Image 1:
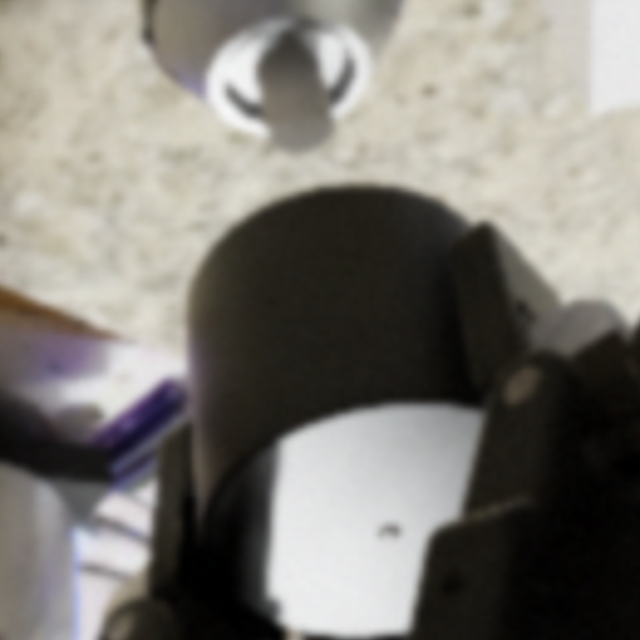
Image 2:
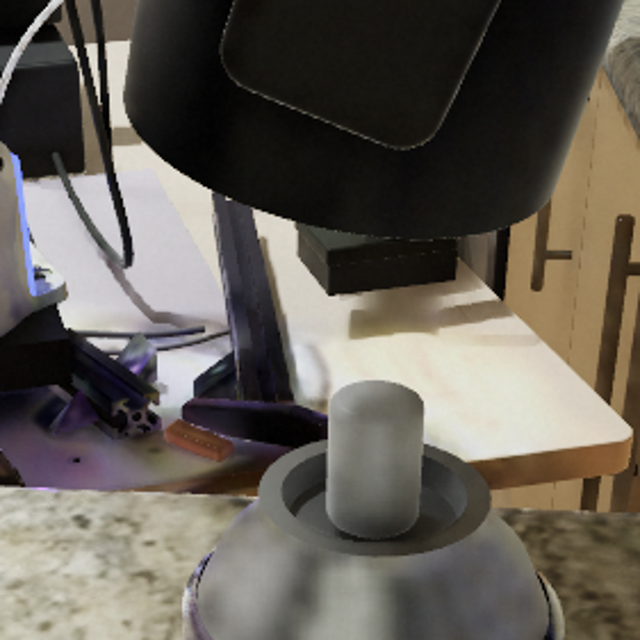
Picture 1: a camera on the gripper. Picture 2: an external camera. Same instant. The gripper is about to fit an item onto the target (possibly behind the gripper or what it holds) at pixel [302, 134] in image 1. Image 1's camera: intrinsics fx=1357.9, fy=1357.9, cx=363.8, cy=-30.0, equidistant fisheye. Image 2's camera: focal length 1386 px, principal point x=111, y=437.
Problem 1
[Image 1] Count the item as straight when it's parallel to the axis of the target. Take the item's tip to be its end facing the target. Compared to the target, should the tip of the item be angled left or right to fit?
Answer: Left.
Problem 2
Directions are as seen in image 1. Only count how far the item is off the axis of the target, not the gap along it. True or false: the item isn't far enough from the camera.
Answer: False
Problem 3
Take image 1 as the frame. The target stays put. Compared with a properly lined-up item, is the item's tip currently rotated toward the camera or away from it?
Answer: The tip is rotated 14° away from the camera.
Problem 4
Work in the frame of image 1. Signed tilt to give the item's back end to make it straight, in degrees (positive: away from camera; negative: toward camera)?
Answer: +14°
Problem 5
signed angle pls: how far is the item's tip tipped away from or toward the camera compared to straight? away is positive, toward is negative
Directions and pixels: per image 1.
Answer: +14°
